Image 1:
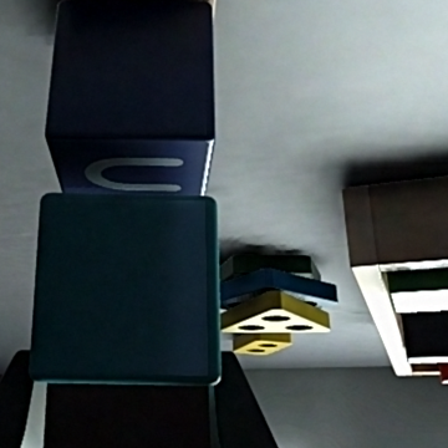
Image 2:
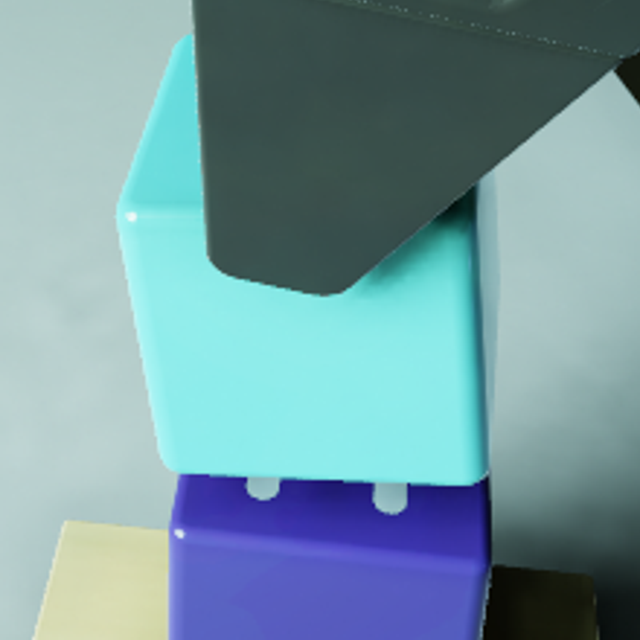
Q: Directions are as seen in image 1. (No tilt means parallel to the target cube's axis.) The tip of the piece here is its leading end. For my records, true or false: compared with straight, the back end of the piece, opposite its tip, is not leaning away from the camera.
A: False
